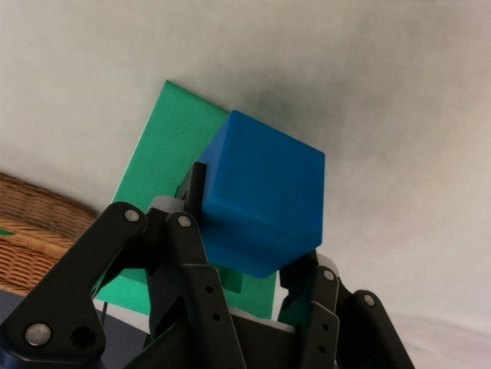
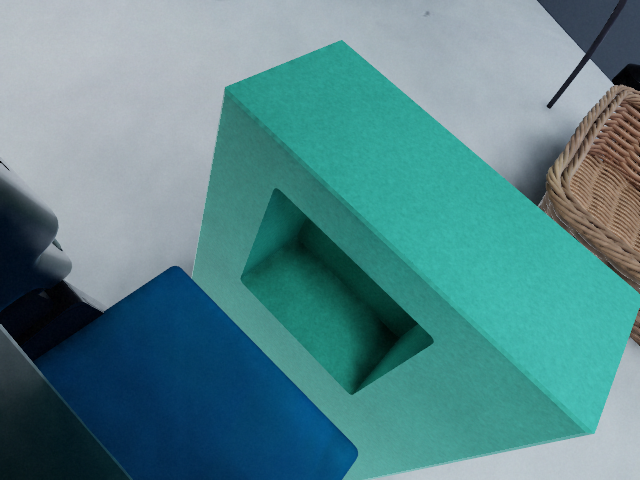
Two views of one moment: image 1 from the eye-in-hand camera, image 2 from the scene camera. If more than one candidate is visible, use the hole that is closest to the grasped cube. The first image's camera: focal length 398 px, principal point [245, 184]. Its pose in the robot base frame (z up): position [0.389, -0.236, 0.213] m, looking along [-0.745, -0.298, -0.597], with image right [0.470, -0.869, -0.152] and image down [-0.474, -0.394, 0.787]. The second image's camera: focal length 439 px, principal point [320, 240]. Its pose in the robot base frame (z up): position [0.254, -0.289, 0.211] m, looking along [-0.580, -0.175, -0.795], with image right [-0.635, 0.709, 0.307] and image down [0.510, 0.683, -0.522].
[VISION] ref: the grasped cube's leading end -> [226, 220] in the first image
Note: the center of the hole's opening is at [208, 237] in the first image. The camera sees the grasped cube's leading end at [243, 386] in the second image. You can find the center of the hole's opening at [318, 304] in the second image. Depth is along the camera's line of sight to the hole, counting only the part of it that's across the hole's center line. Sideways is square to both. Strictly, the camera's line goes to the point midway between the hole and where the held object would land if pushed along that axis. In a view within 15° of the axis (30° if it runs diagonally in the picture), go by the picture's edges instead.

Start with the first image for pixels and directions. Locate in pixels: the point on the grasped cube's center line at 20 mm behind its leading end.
[244, 203]
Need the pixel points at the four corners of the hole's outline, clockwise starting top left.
[178, 183], [254, 216], [240, 294], [152, 262]
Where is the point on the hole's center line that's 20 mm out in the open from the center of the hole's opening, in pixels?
[223, 223]
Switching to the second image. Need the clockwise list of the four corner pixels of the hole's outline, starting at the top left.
[275, 185], [436, 341], [350, 396], [239, 280]
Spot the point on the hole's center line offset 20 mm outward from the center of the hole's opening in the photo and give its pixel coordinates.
[268, 350]
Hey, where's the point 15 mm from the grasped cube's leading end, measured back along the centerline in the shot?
[191, 437]
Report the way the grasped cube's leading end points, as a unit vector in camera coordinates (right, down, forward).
[0.62, -0.51, 0.59]
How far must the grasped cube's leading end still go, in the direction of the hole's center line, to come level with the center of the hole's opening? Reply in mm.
32.3 mm
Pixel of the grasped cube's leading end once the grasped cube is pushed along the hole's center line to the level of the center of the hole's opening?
[330, 303]
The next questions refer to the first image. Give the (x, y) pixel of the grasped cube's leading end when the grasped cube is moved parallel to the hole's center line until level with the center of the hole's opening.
[202, 243]
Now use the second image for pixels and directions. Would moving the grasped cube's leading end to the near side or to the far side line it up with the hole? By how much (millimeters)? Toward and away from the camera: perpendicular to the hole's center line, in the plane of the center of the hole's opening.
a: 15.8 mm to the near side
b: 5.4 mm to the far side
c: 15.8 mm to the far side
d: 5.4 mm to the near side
b
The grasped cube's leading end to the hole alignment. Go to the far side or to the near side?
Far side
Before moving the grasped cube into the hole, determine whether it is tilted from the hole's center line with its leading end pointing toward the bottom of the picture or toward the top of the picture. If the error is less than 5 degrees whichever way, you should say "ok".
ok
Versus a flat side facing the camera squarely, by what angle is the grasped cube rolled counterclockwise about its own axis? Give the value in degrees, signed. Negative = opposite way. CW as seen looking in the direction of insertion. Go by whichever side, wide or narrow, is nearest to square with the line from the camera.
5
